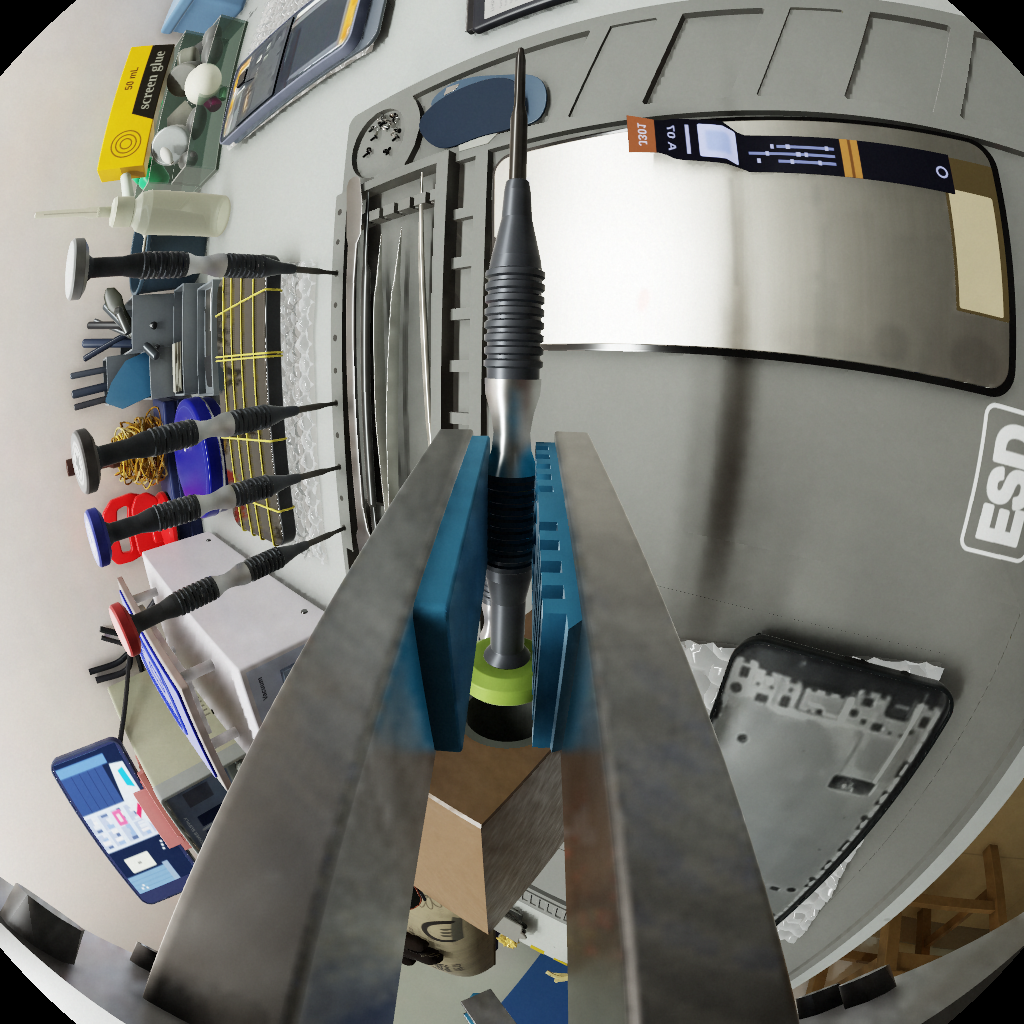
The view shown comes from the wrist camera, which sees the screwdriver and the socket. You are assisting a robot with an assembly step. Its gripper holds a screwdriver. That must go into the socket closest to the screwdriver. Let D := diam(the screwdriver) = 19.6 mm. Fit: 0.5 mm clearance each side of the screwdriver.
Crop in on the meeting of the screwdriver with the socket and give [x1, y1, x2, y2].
[170, 330, 780, 940]
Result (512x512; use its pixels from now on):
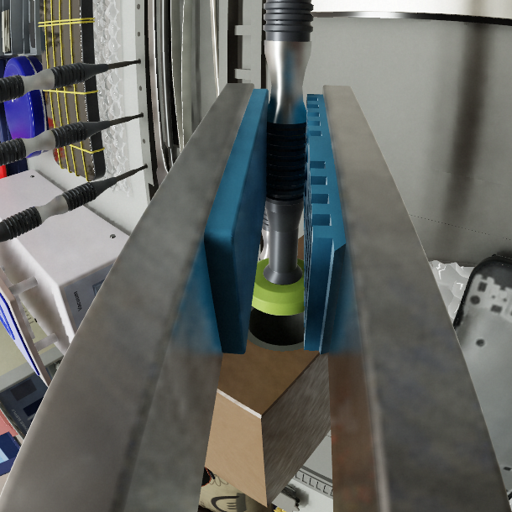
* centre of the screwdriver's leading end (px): [282, 291]
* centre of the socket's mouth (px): [282, 320]
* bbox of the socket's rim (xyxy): [247, 299, 318, 345]
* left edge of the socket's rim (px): [247, 320]
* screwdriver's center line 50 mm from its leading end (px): [286, 85]
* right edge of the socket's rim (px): [318, 320]
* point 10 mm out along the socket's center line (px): [282, 294]
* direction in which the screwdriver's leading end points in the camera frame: [-0.02, 0.95, 0.31]
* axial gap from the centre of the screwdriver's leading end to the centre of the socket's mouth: 17.8 mm
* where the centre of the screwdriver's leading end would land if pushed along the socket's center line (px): [282, 341]
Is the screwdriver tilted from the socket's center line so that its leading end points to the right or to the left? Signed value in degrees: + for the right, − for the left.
-1
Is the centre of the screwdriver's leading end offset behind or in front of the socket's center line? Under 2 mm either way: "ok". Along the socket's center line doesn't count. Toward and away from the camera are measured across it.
in front
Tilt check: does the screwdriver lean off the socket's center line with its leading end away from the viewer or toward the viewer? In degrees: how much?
away, 1°
